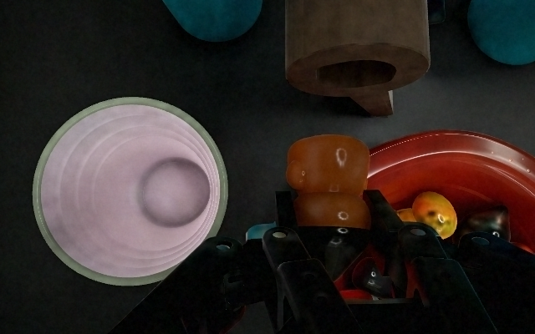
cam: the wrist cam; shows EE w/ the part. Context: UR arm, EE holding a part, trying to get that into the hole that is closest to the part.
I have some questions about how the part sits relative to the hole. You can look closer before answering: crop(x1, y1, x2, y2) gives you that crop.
crop(170, 0, 500, 330)
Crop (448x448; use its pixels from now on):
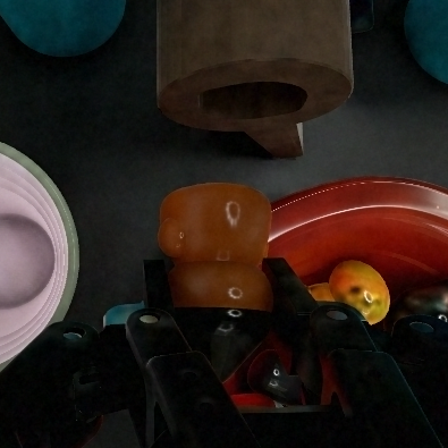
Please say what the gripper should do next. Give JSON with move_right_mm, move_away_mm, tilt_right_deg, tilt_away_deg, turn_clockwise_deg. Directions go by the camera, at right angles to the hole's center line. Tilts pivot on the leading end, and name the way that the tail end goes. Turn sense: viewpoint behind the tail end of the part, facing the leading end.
{"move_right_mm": 13.8, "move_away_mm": 9.4, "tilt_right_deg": -1, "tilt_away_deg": 7, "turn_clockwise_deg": 0}
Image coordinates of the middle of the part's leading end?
[212, 193]
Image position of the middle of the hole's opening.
[251, 102]
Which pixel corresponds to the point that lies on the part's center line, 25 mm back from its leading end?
[214, 266]
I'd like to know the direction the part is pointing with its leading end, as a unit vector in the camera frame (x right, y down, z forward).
[0.02, -0.97, 0.25]
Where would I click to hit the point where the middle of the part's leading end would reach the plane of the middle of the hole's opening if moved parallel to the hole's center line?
[211, 95]
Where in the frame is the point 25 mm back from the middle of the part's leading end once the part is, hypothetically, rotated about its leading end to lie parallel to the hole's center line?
[213, 267]
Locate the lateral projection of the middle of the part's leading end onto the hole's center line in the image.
[253, 197]
